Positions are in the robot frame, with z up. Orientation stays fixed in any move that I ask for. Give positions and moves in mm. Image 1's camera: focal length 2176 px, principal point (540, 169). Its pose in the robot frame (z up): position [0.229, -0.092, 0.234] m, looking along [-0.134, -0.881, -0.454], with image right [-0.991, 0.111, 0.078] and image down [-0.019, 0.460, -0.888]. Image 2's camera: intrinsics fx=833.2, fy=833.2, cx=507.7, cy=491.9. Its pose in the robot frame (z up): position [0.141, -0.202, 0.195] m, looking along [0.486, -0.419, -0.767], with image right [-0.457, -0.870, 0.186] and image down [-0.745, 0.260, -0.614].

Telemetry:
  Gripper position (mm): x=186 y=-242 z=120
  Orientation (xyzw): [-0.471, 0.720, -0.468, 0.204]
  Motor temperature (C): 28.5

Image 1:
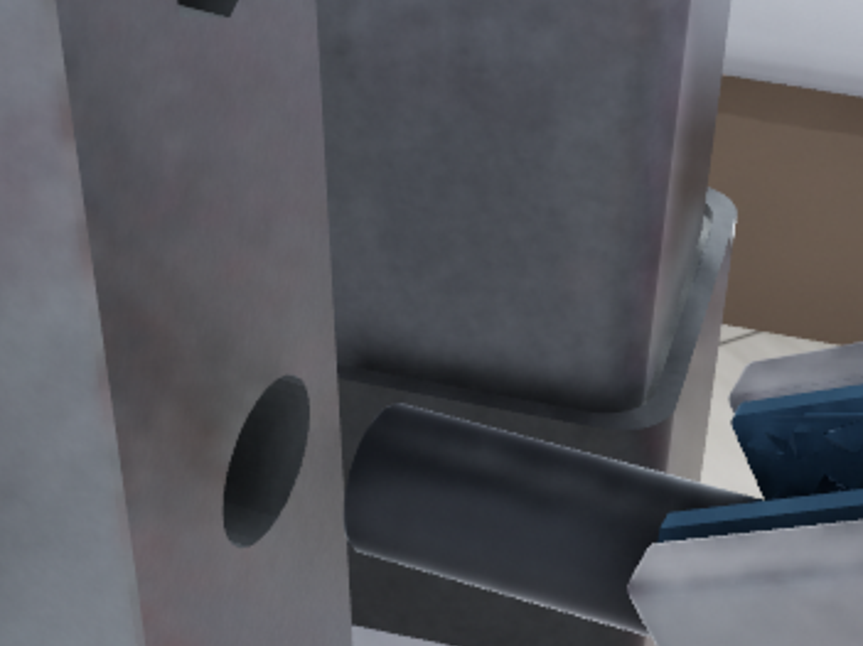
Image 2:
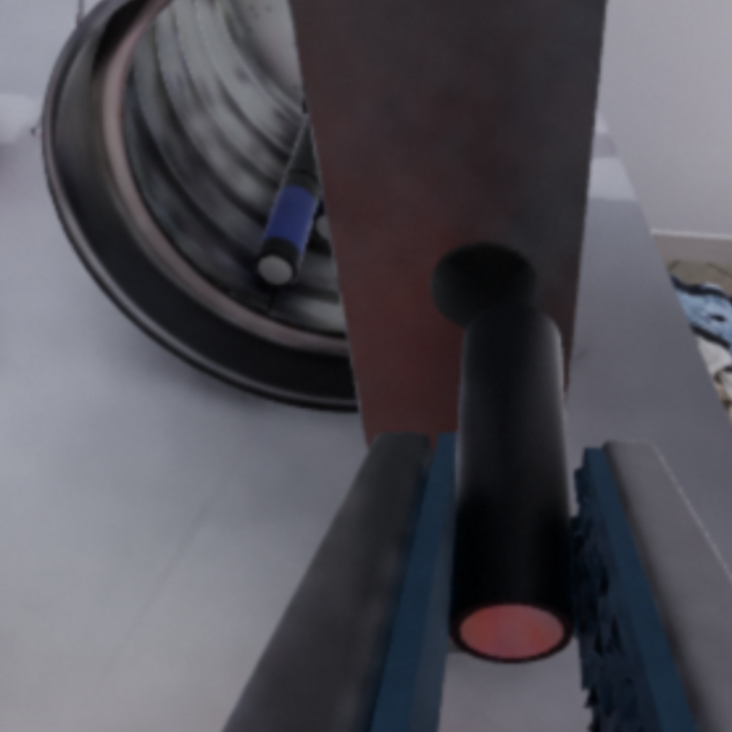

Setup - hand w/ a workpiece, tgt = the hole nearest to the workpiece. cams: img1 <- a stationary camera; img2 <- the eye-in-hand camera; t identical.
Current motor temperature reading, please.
28.5 C
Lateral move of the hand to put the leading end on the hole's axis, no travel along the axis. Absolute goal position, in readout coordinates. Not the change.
x=188 y=-238 z=122
